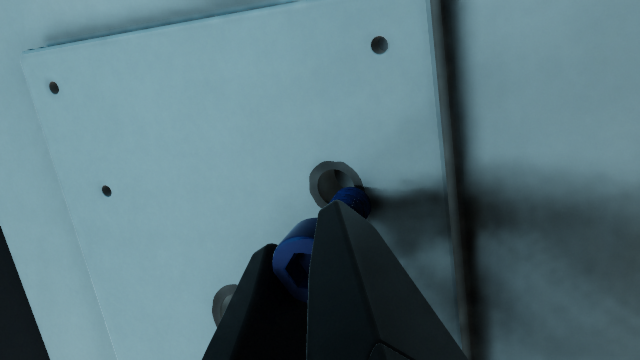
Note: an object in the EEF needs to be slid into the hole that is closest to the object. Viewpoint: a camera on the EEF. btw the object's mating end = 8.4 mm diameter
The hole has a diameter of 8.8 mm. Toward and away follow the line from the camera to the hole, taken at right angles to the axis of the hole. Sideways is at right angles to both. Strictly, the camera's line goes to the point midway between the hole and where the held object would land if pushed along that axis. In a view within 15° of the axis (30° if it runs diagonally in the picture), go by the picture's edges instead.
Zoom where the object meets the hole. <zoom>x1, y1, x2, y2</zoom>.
<zoom>290, 140, 440, 290</zoom>
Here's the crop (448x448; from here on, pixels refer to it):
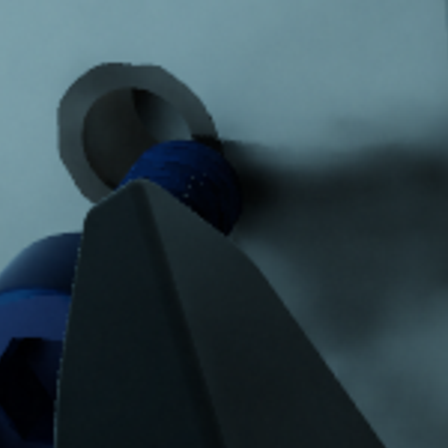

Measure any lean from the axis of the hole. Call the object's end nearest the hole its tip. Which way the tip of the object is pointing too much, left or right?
It points too much to the left.

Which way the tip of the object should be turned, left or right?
It should be turned to the right.

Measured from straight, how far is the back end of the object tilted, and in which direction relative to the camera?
3.2°, toward the camera

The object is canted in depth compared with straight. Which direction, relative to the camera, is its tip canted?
Away from the camera

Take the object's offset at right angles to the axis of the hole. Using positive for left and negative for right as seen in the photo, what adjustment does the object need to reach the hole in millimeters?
+4.9 mm

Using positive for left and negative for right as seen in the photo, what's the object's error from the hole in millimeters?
-4.9 mm
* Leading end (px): [187, 191]
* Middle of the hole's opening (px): [137, 144]
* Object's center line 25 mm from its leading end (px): [66, 357]
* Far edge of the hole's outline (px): [101, 181]
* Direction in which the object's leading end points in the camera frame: [0.33, -0.34, 0.88]
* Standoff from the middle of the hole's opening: 2.0 mm
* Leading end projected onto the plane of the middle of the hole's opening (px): [196, 180]
